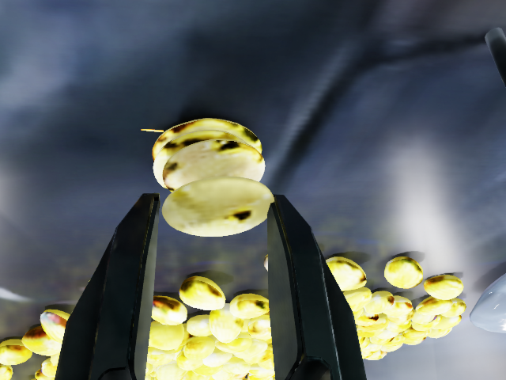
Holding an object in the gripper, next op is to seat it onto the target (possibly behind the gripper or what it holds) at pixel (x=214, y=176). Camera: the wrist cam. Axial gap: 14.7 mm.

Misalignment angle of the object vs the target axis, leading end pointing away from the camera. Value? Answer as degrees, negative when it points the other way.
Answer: -1
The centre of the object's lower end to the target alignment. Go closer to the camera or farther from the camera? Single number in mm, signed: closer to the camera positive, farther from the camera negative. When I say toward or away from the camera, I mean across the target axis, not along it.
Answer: -7.3
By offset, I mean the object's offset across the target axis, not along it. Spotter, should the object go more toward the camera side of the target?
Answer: No
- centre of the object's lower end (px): [218, 203]
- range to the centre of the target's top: 14.5 cm
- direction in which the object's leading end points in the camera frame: [-0.13, -0.85, 0.51]
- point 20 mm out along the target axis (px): [220, 230]
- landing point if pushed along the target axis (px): [213, 163]
